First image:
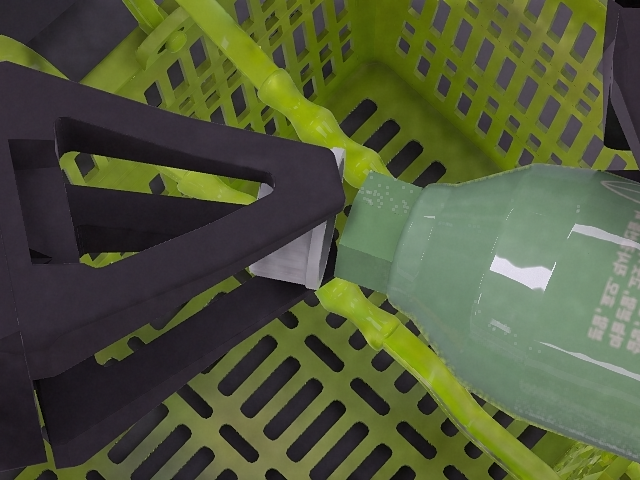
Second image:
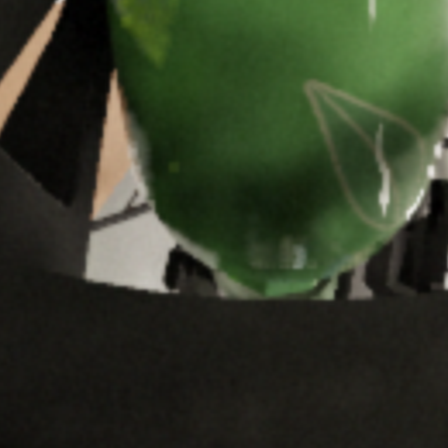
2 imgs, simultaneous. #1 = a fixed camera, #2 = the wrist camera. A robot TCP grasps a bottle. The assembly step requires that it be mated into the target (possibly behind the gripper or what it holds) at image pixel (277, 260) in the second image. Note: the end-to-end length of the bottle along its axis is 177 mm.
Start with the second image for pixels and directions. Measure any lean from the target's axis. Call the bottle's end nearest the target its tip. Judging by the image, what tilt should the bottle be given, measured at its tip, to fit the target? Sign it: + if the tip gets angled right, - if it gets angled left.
7°
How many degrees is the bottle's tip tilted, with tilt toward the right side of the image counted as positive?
-7°
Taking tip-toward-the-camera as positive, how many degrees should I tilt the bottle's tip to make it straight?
-8 degrees
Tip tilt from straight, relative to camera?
8° toward the camera.
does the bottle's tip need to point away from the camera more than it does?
yes
